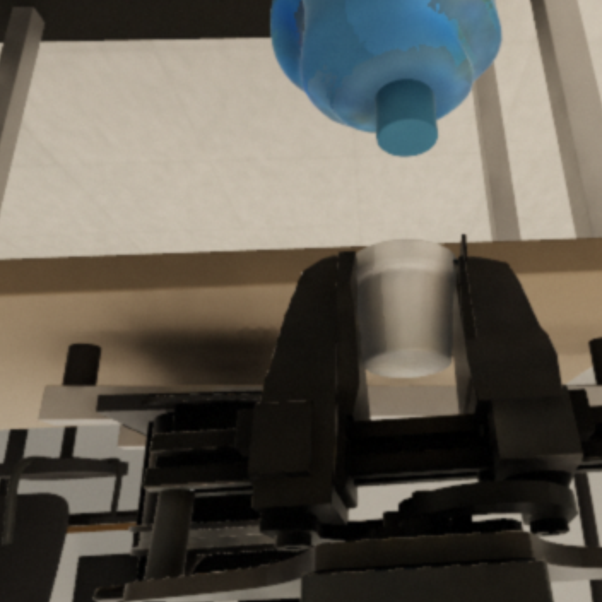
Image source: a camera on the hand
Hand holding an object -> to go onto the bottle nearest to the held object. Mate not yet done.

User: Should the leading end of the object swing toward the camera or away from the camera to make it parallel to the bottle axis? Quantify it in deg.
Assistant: Toward, 5 degrees
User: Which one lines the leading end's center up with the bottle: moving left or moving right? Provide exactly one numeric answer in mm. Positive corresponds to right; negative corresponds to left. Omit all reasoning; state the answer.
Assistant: 3.1
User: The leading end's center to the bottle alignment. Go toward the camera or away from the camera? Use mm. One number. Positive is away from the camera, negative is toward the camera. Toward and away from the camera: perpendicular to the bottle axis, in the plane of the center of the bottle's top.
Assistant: -1.5
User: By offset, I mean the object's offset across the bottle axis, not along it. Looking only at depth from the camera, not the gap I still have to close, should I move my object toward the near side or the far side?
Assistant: Toward the near side.
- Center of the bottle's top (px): (407, 140)
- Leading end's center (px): (403, 265)
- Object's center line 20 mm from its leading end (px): (406, 347)
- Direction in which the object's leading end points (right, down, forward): [-0.04, -0.90, 0.44]
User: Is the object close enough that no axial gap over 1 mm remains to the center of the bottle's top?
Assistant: No
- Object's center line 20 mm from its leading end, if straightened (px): (408, 349)
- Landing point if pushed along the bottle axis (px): (395, 144)
